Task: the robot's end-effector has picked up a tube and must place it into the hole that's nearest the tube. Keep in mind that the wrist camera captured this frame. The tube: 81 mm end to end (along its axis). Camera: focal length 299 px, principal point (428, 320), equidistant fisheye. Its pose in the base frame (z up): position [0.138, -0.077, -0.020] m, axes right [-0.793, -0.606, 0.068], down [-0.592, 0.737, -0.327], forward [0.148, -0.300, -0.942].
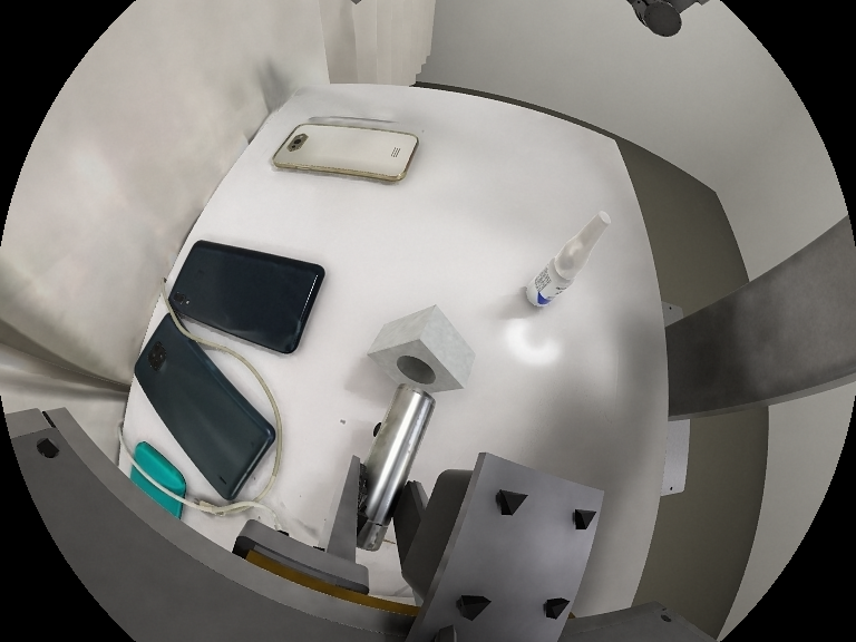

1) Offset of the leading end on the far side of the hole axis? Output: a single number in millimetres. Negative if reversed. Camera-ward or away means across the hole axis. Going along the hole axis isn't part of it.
-2

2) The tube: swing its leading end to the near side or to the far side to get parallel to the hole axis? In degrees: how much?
Far side, 9°

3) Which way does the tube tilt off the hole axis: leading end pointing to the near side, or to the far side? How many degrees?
Near side, 9°

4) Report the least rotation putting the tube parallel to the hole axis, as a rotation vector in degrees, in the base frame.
[9, 2, 0]

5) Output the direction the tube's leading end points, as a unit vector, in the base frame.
[0.25, -0.94, -0.23]

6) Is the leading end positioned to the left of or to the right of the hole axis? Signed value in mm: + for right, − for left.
+6

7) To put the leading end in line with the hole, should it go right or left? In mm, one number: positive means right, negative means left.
-6
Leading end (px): (417, 394)
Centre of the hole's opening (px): (416, 370)
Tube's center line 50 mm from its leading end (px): (378, 484)
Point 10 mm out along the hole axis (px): (409, 385)

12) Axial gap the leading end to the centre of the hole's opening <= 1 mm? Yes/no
No
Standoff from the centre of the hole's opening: 14 mm
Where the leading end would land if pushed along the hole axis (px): (426, 373)
